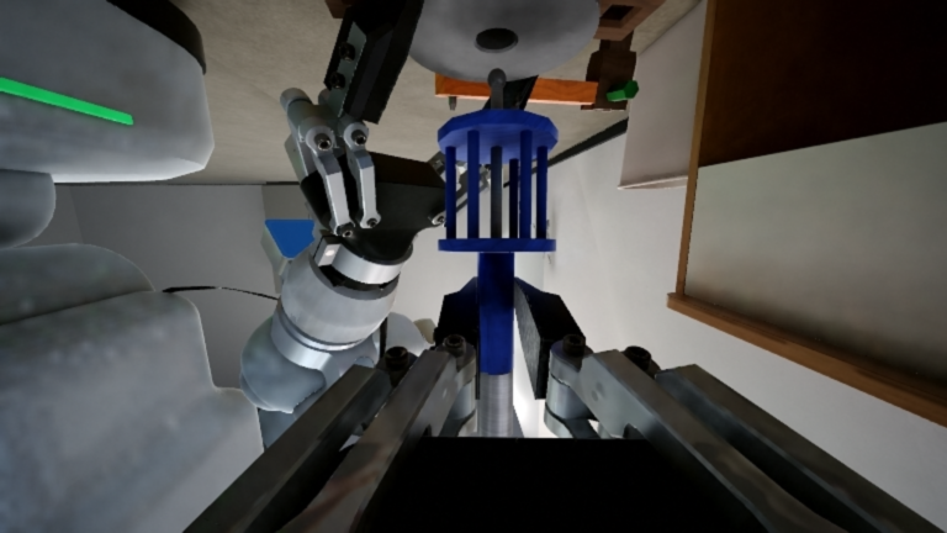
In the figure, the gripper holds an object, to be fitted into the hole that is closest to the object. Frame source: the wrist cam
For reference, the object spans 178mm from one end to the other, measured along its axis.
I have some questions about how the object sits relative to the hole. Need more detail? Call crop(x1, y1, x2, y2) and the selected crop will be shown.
crop(390, 0, 580, 190)
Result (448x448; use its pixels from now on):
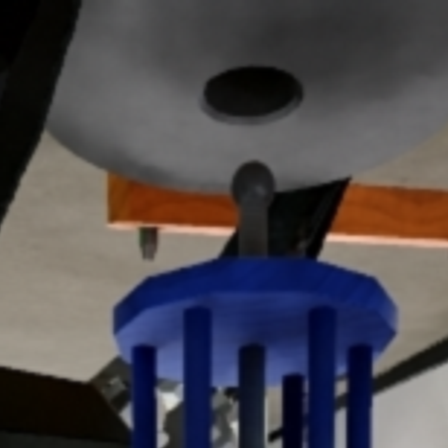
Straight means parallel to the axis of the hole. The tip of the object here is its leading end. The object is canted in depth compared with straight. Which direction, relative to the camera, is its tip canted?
Away from the camera
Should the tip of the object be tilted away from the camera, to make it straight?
No
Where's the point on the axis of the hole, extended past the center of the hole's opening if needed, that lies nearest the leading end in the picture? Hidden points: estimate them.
[250, 168]
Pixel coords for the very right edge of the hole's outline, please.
[300, 95]
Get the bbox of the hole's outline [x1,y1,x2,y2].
[201, 67, 300, 124]
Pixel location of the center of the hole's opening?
[250, 97]
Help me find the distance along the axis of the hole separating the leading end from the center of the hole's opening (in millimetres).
11.4 mm
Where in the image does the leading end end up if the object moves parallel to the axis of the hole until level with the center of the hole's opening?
[253, 92]
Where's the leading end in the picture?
[253, 164]
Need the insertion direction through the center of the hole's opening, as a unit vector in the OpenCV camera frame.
[-0.01, -0.98, -0.18]
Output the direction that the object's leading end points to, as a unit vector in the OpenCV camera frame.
[0.00, -1.00, -0.06]
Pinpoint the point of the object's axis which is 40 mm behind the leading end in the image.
[251, 394]
